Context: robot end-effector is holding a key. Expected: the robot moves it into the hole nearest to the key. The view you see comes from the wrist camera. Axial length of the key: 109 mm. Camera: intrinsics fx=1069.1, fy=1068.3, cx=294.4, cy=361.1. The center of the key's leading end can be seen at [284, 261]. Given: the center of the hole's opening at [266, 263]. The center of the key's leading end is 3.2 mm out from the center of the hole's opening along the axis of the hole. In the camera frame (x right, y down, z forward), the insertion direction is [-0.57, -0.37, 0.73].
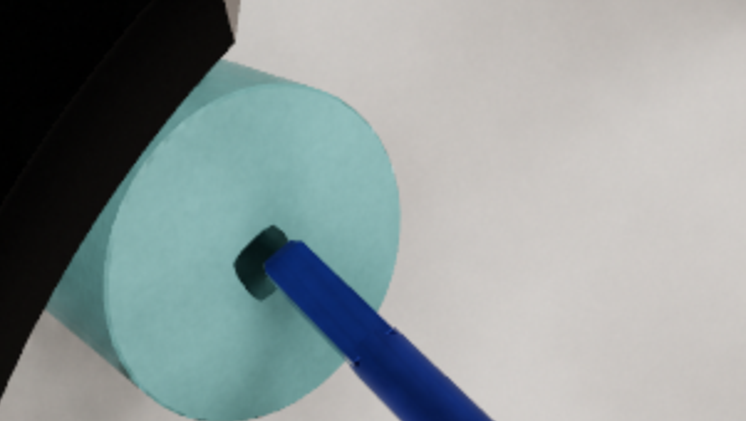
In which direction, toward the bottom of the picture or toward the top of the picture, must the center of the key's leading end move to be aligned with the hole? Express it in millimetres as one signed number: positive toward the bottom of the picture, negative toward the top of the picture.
1.7
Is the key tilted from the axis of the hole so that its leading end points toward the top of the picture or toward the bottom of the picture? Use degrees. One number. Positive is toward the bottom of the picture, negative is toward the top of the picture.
-11
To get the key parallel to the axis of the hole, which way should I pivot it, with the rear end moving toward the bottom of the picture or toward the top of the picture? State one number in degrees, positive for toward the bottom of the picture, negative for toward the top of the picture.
-11
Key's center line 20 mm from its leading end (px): [347, 324]
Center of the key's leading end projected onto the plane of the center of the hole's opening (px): [273, 255]
